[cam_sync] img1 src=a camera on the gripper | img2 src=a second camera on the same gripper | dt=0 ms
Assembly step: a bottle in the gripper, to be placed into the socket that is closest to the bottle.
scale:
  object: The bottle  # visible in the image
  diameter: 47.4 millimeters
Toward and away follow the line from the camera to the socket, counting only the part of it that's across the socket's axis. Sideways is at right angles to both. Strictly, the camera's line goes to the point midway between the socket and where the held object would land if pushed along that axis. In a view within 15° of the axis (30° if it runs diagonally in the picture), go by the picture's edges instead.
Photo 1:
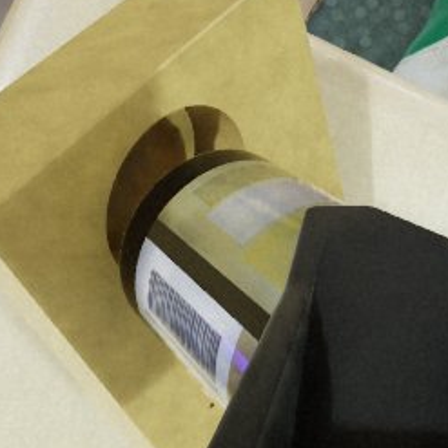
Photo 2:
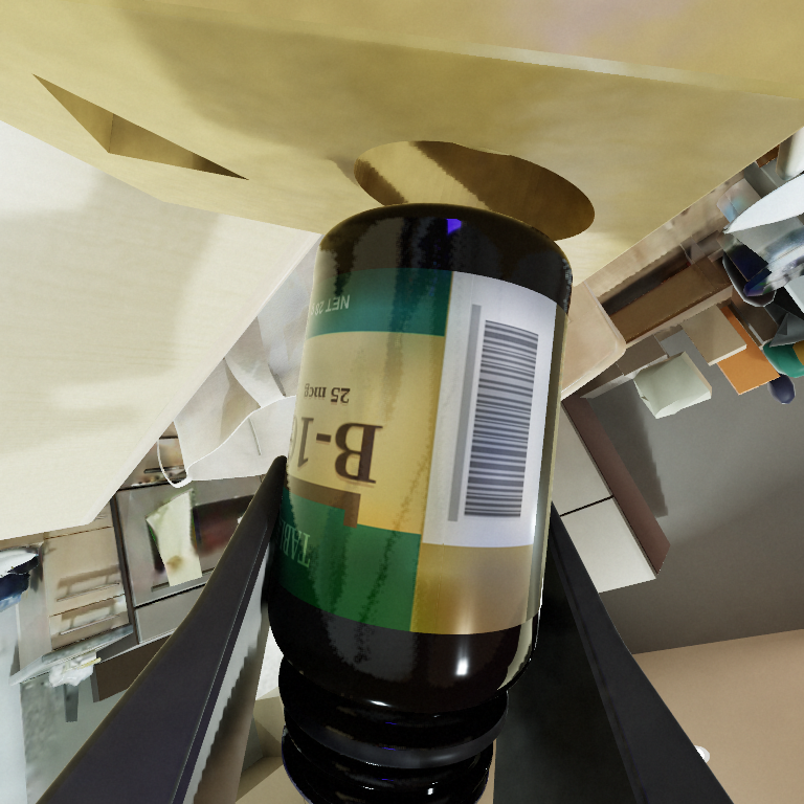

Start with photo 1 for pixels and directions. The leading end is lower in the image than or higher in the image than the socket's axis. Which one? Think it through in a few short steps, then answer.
Leading end at (205, 237), socket at (183, 195)
Gap along the axis ≈ 13.9 mm
Pushed straight in, it lands at (167, 217)
Its miss has a component of 26.6 px toward the bottom of the picture
Scale that way ≈ 3.95 px/mm
Offset = 26.6 / 3.95 = 6.7 mm
=> Lower
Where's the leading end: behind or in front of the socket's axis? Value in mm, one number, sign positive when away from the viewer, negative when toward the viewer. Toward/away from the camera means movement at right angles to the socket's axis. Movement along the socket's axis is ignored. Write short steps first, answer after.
Photo 1: leading end at (205, 237), socket at (183, 195)
Photo 2: leading end at (442, 263), socket at (469, 203)
Let g be the gap along the axis, d the offset away from photo 1's camera, and s the offset downward in photo 1
s ≈ 6.7 mm
In photo 1 it looks 9.5 mm out along the axis: 0.76 g + 0.65 d - 0.02 s = 9.5
In photo 2 it looks -2.3 mm across the axis (right is positive): -0.85 d - 0.53 s = -2.3
Solving: g = 13.9 mm, d = -1.5 mm
=> -1.5
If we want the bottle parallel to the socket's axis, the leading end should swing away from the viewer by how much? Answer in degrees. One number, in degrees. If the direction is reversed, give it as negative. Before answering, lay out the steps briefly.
If it were straight, the bottle would be seen about 53° from end-on
It's seen about 41° from end-on
Its tail end leans 53 - 41 = 12° toward the viewer, so its leading end points away from the viewer
=> -12
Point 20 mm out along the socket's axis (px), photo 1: (240, 223)
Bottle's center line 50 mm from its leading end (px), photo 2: (411, 525)
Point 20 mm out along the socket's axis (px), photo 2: (445, 301)
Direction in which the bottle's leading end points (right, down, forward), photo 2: [0.12, -0.99, 0.08]
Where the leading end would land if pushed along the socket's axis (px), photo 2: (460, 189)
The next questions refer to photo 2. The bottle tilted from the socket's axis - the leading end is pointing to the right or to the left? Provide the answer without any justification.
Left
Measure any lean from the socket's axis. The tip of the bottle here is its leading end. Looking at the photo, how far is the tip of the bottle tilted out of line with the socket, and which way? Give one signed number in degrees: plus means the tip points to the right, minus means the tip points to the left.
-7°
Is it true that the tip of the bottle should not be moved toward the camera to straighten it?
No
